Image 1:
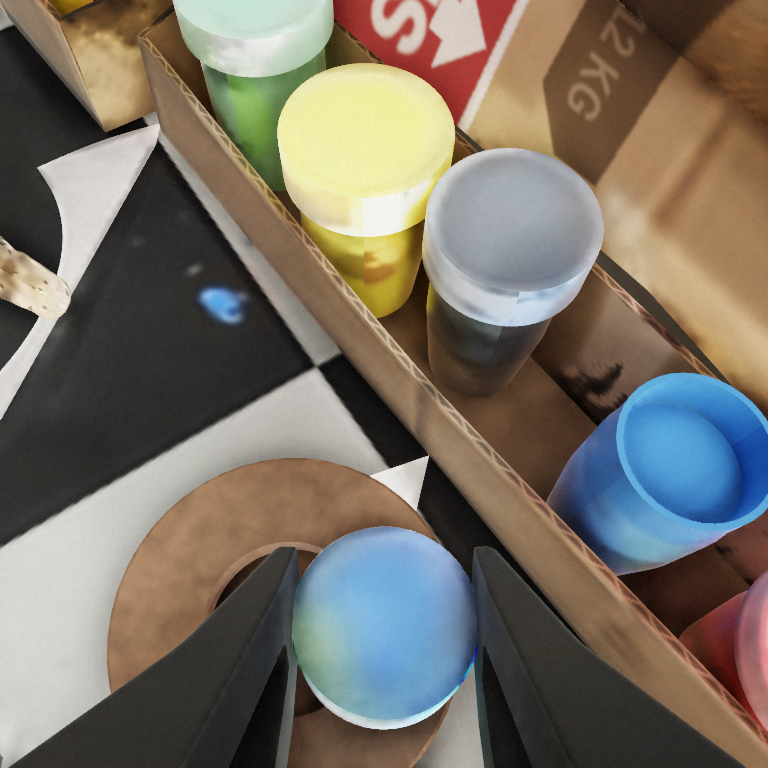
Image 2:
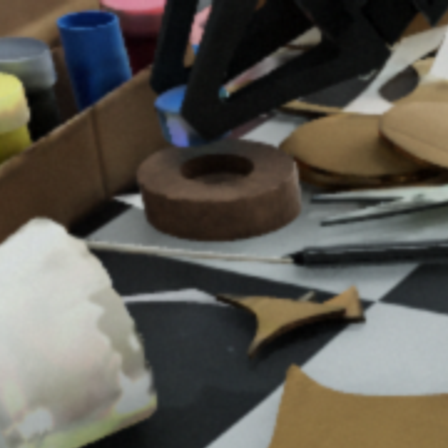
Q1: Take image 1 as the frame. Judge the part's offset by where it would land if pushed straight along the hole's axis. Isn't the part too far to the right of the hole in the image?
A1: Yes
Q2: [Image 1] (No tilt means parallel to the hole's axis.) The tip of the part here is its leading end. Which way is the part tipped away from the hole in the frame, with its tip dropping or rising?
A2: dropping
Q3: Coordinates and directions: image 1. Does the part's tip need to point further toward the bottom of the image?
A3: No
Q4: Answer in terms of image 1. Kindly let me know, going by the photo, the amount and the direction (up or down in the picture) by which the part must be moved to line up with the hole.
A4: Up, 1.9 mm
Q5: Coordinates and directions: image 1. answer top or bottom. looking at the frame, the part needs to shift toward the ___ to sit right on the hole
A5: top
